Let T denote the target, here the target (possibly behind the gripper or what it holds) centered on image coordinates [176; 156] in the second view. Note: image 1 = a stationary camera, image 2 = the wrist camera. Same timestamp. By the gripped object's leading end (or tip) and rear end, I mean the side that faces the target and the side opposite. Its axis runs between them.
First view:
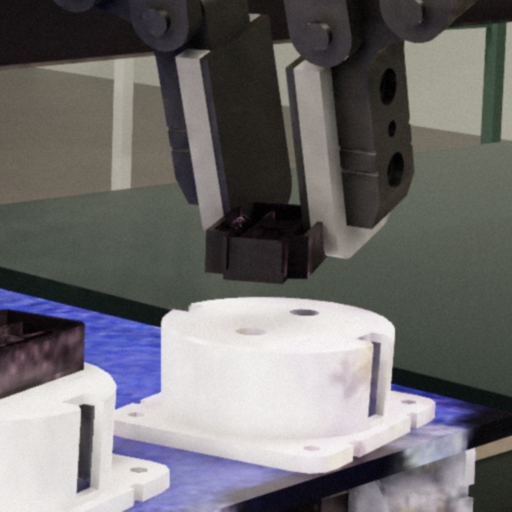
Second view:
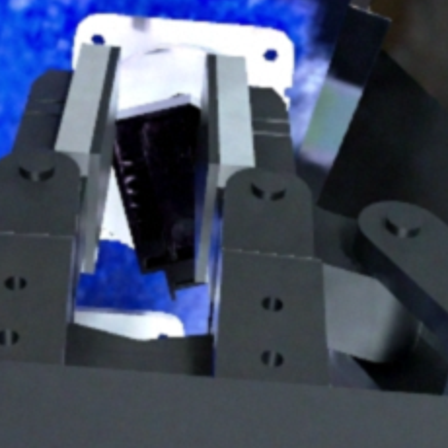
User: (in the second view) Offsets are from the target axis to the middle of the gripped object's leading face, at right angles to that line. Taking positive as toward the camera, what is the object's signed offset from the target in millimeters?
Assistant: -3.1 mm
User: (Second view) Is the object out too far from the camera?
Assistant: Yes
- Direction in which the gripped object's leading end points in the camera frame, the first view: [-0.04, 0.99, 0.15]
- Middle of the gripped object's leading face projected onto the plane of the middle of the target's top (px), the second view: (173, 172)
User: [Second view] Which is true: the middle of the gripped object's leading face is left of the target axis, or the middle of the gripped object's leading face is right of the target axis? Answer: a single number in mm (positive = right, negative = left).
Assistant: -0.6
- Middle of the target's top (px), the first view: (278, 321)
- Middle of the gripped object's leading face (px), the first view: (269, 261)
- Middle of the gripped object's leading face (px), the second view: (172, 189)
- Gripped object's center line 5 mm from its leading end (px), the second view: (172, 197)
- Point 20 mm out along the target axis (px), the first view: (282, 210)
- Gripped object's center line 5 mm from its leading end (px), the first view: (270, 233)
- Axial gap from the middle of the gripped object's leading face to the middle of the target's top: 11.3 mm
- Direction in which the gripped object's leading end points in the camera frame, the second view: [0.00, -0.29, 0.96]
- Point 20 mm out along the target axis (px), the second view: (176, 186)
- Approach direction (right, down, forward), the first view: [-0.04, 0.99, 0.14]
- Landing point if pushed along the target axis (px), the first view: (267, 324)
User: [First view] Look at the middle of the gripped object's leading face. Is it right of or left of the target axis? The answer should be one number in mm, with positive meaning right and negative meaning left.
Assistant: -1.9
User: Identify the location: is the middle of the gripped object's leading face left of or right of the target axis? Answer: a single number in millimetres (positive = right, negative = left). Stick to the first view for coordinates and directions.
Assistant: -1.9
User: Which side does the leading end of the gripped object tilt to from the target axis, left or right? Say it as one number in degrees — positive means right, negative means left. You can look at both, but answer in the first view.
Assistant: 0.1
